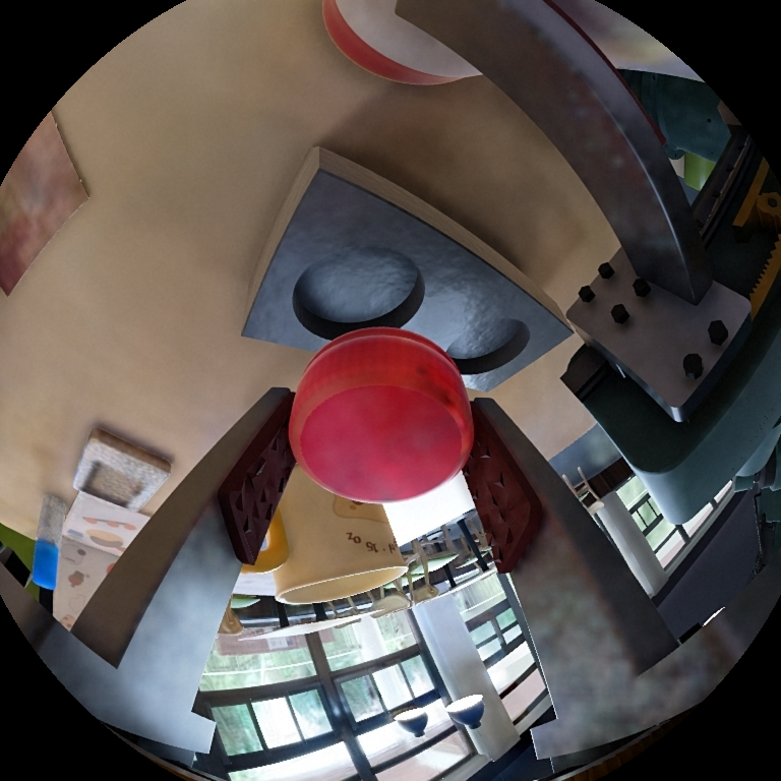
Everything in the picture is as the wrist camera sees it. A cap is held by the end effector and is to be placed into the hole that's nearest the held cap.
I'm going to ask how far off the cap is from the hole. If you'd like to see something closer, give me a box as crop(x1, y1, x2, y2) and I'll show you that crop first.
crop(200, 170, 530, 500)
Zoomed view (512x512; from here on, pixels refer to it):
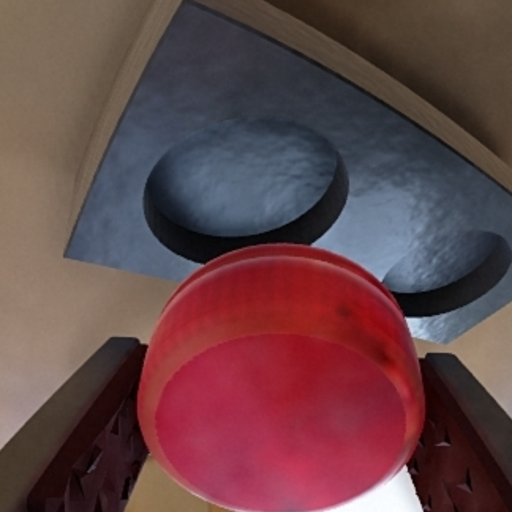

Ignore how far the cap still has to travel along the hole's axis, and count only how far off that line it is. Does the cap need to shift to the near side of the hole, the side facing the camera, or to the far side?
far

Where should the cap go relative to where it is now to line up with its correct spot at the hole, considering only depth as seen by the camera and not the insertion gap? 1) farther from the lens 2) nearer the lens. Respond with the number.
1

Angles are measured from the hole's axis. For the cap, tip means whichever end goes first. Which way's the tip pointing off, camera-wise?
Away from the camera.

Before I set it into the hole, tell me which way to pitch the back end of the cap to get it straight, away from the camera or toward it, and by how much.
Away from the camera by 28°

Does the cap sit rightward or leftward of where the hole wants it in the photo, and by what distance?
Rightward, 0.8 mm

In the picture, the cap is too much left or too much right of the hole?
Too much right

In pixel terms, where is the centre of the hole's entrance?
[247, 202]

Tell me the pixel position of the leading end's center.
[282, 362]

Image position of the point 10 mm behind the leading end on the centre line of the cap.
[281, 403]

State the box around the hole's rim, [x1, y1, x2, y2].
[142, 117, 348, 267]

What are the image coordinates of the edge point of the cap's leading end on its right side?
[409, 347]

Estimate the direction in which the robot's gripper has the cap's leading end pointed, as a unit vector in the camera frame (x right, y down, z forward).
[-0.01, -0.56, 0.83]

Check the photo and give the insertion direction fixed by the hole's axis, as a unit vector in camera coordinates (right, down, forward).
[-0.18, -0.86, 0.47]

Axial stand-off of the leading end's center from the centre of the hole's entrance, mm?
38.9 mm

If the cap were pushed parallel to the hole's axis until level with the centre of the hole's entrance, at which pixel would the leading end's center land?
[250, 194]

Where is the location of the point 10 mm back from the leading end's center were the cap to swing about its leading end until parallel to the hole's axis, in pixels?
[293, 420]
